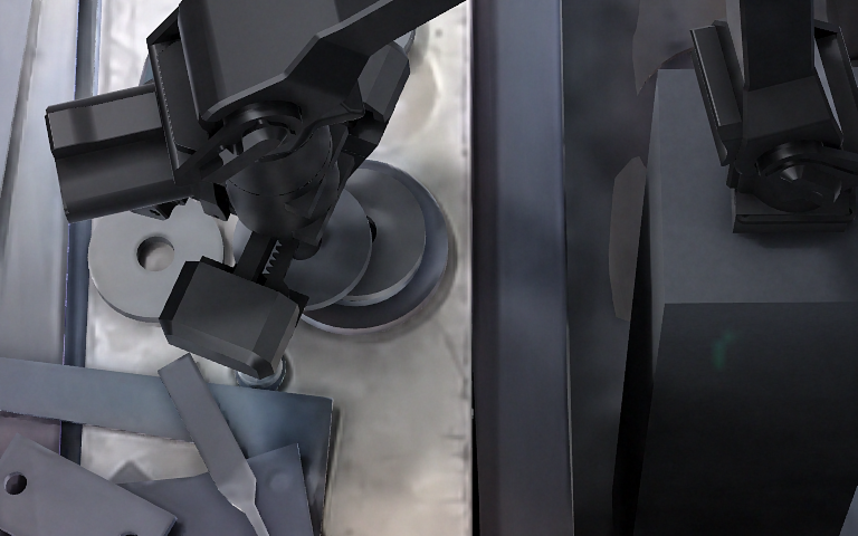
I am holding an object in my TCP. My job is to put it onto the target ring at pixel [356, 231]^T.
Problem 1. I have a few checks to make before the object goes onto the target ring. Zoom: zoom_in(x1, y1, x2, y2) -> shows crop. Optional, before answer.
zoom_in(170, 50, 570, 450)
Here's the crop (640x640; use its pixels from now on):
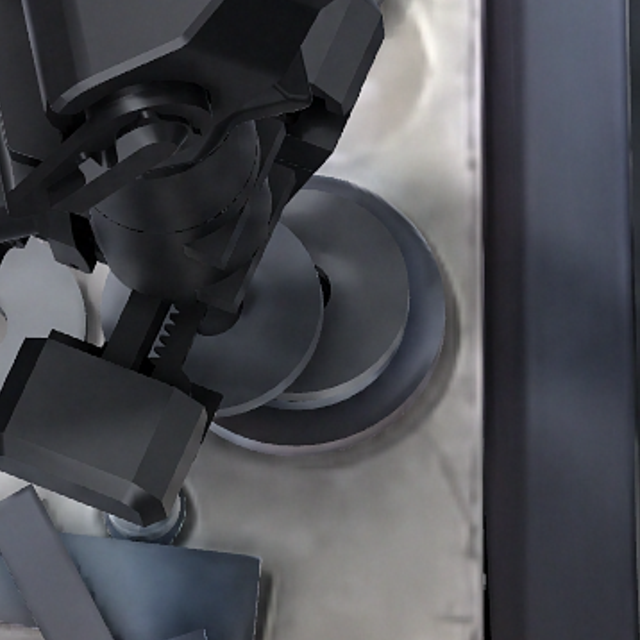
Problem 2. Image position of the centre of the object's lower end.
(213, 313)
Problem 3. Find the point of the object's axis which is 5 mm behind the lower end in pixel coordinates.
(211, 308)
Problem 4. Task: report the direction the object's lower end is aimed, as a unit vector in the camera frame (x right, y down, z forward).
[0.11, 0.35, 0.93]
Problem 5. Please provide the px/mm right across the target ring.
3.0
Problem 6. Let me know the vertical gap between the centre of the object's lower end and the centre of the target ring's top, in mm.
5.2 mm
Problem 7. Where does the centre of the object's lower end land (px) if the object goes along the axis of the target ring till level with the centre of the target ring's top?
(214, 319)
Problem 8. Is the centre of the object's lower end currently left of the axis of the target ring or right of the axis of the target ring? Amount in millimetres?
left, 29.3 mm
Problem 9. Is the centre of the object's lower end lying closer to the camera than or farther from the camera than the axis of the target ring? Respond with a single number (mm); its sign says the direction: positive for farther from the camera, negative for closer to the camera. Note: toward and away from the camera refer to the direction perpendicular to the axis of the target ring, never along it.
-6.0
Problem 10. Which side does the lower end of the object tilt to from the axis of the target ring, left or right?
right
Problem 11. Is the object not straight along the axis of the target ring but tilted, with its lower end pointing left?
no
